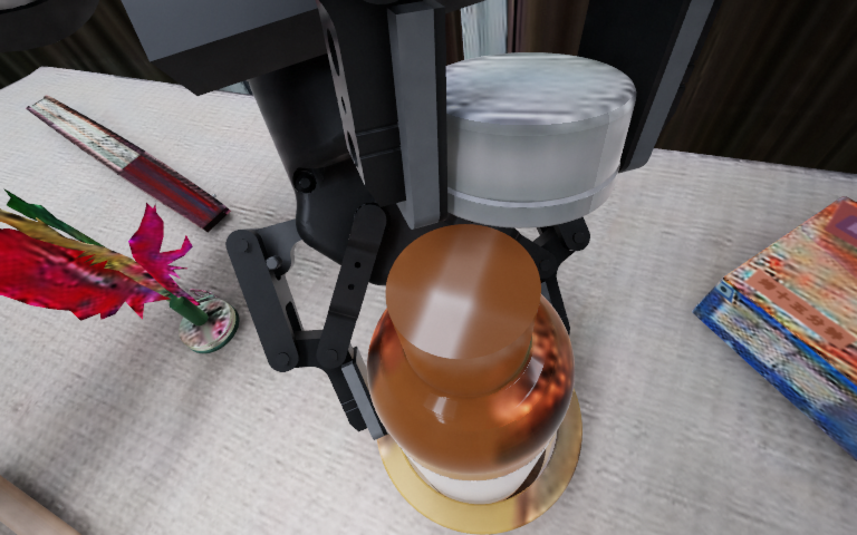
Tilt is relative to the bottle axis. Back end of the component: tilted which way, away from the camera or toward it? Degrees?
Away from the camera, 15°

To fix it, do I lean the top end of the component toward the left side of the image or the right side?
Left side

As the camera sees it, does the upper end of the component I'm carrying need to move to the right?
No

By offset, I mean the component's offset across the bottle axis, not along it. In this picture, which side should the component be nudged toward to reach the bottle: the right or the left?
It should be nudged toward the left.

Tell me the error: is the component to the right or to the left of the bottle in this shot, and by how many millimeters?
To the right, 12 millimeters

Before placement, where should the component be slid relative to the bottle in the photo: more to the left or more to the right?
It should be slid more to the left.

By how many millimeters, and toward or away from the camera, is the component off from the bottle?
21 mm away from the camera.

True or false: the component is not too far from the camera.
False

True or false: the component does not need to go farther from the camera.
True
